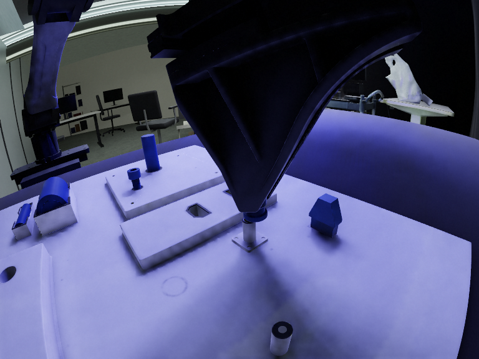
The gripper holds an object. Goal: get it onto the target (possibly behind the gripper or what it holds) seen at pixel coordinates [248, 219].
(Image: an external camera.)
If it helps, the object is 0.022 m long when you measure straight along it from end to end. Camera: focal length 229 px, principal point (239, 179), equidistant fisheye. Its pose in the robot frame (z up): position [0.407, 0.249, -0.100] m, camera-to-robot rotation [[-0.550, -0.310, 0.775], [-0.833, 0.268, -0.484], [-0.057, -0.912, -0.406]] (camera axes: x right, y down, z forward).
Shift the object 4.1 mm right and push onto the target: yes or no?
No. That move goes the wrong way. Move the object 4.1 mm left. Then guide it straight on.
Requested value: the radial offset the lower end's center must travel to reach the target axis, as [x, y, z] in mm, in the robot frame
[2.2, 3.4, 0.0]
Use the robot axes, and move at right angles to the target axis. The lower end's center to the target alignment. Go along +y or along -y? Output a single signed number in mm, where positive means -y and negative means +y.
-3.4
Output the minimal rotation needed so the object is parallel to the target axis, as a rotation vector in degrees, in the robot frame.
[1, 0, 0]
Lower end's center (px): (255, 215)
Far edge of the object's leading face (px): (255, 209)
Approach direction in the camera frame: [0.06, 0.91, 0.41]
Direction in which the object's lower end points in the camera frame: [0.07, 0.91, 0.42]
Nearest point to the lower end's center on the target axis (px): (248, 216)
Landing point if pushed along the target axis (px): (255, 218)
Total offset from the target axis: 4.1 mm
